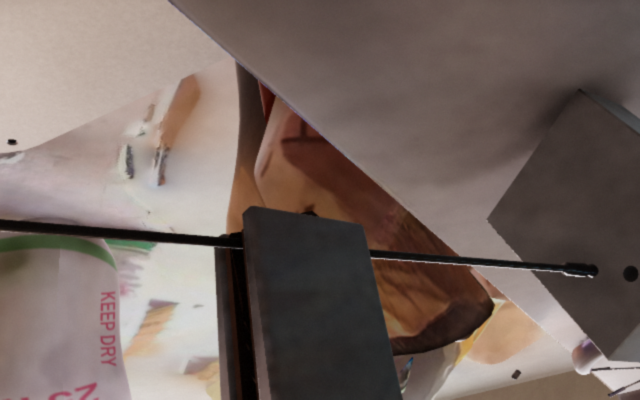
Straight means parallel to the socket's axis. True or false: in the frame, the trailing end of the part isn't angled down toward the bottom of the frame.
False

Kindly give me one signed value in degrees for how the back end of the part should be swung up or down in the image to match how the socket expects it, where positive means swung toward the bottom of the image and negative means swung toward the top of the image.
-3°

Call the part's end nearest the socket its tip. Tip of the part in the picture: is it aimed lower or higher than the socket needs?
higher

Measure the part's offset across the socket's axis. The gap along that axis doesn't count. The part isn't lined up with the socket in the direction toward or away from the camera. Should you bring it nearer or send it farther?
Nearer

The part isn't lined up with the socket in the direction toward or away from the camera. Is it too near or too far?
Too far
